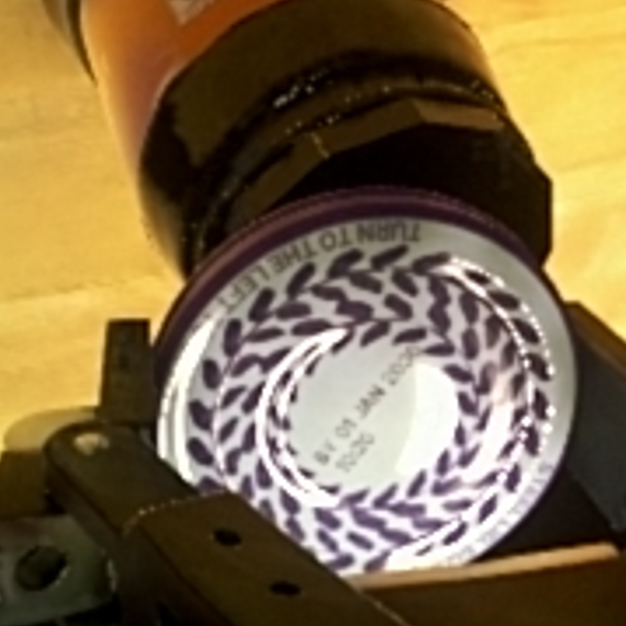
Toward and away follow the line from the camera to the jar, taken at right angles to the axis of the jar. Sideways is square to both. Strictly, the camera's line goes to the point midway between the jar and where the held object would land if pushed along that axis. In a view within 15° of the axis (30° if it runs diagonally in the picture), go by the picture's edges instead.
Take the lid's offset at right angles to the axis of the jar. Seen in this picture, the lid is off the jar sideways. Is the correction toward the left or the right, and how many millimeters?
Toward the right, 13 mm
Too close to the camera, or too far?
Too far.
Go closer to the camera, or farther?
Closer.
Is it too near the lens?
No
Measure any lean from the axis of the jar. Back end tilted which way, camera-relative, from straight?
Toward the camera.
